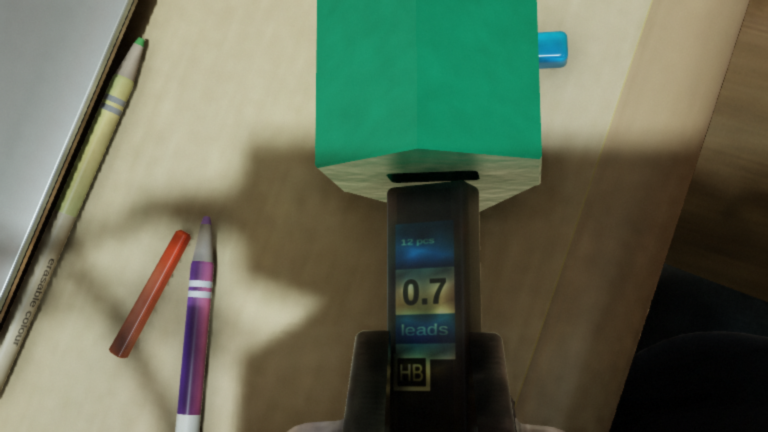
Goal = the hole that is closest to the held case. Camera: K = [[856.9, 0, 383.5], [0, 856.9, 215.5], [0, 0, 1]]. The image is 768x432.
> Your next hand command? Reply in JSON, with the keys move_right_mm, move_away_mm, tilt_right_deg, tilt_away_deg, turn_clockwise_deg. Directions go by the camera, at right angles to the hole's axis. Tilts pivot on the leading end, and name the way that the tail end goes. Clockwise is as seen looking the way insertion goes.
{"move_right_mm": 0.2, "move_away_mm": 0.1, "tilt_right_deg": 0, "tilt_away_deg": 1, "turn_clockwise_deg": 17}
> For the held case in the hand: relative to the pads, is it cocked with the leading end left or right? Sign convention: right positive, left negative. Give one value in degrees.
-1
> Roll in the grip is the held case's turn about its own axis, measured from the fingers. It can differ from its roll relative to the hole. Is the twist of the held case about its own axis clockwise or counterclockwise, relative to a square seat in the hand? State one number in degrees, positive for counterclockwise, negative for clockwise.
24
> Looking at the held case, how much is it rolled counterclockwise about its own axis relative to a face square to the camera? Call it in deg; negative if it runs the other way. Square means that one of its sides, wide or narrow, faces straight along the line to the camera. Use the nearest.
23
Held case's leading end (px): (432, 186)
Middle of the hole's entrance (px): (433, 176)
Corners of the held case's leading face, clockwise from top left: (384, 186), (465, 178), (480, 186), (402, 194)
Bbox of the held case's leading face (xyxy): [384, 178, 480, 194]
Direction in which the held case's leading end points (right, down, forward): [0.00, -0.98, 0.18]
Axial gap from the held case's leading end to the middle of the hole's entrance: 2 mm
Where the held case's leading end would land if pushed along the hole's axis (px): (432, 176)
